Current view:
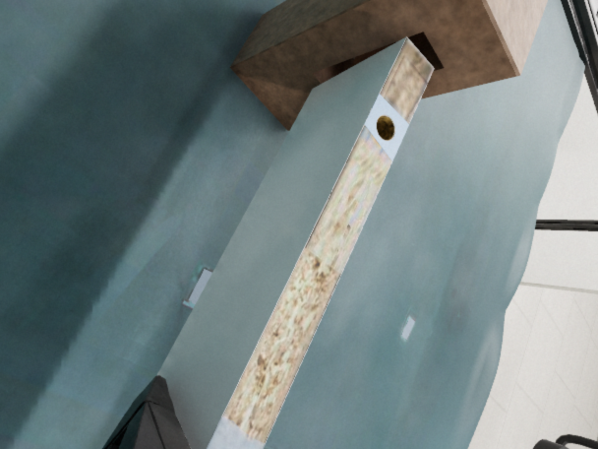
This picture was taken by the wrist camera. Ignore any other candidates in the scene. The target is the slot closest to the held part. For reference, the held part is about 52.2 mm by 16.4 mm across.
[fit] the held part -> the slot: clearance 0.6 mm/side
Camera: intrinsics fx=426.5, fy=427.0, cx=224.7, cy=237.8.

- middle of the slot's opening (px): [371, 70]
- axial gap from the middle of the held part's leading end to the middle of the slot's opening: 7 mm
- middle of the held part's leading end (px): [366, 79]
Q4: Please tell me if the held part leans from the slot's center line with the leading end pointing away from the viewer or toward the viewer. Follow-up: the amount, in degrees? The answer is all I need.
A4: 0.9° toward
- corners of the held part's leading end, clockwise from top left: [312, 88], [406, 36], [434, 68], [336, 111]
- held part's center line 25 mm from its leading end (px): [342, 127]
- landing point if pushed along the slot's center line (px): [372, 67]
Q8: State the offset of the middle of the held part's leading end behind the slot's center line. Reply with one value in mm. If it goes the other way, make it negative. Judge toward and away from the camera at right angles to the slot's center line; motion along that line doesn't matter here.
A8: -2
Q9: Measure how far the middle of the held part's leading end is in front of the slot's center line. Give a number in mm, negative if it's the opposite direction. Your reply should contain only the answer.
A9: +2
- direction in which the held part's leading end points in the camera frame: [0.46, -0.85, 0.26]
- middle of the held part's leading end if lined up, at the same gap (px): [365, 83]
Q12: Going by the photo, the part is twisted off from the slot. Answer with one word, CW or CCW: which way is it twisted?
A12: CCW
